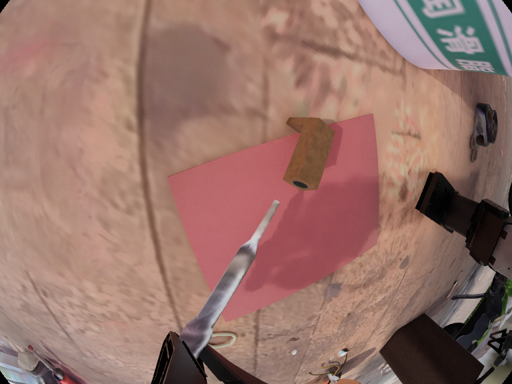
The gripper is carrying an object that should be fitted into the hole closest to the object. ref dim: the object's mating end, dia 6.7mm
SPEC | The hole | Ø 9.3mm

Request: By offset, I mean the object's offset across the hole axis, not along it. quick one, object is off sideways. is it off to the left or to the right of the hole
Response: to the left

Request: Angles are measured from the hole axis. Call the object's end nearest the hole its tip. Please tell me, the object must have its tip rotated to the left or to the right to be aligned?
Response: To the left.

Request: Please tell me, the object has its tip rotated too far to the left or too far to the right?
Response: Too far to the right.

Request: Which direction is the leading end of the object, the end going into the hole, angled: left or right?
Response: right
